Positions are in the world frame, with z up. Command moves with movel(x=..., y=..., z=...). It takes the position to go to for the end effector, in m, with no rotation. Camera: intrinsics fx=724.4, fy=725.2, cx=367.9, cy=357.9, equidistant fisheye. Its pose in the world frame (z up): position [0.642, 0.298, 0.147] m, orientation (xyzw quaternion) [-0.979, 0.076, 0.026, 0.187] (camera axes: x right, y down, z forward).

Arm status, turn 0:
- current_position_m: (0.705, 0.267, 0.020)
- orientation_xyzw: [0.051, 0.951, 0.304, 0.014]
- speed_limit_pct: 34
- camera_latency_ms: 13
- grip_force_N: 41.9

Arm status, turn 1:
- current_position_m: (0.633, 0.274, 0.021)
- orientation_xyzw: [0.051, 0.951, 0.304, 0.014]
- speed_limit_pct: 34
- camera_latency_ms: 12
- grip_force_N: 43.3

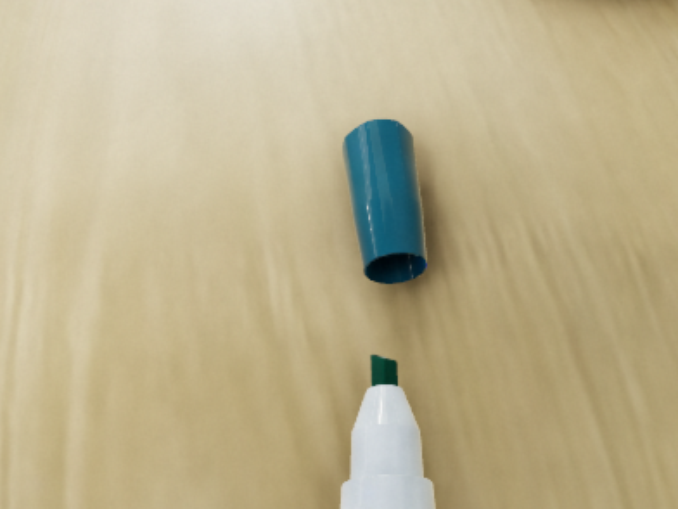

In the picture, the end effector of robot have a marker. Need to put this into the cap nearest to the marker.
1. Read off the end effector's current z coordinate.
0.021 m

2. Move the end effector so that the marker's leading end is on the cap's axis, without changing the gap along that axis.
movel(x=0.638, y=0.274, z=0.006)
